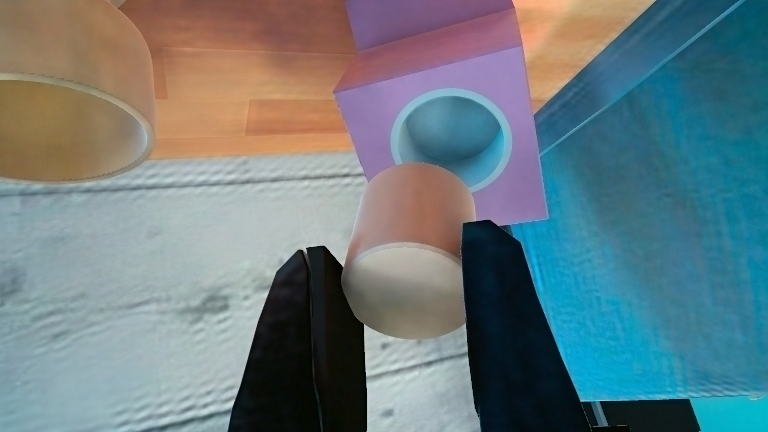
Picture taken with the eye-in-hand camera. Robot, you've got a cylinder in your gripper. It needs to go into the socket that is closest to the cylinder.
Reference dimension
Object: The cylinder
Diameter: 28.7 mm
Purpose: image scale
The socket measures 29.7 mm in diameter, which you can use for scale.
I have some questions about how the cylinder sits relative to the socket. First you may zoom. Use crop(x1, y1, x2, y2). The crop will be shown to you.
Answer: crop(260, 40, 560, 340)
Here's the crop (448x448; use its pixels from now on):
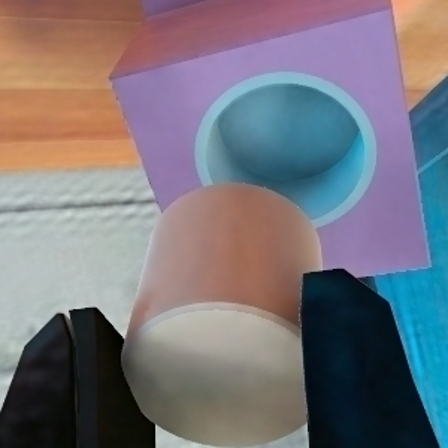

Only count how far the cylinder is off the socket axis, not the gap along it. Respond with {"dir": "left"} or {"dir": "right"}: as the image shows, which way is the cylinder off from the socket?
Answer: {"dir": "left"}

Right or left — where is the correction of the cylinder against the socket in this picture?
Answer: Right

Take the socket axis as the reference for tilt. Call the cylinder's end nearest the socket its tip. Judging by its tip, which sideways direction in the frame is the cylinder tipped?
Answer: Left

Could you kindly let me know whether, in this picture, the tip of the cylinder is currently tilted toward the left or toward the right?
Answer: The tip is tilted toward the left.

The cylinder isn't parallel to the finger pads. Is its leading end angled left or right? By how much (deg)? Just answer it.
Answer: Right, 1°

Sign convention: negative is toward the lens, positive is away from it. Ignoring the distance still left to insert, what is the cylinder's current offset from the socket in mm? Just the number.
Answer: 6.4
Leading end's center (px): [234, 256]
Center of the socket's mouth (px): [283, 158]
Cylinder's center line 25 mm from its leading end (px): [224, 363]
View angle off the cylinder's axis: 37°
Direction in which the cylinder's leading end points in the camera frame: [0.11, -0.61, 0.79]
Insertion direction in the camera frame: [0.16, -0.60, 0.78]
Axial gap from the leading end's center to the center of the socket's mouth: 23.9 mm
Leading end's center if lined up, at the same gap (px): [275, 229]
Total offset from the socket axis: 8.9 mm
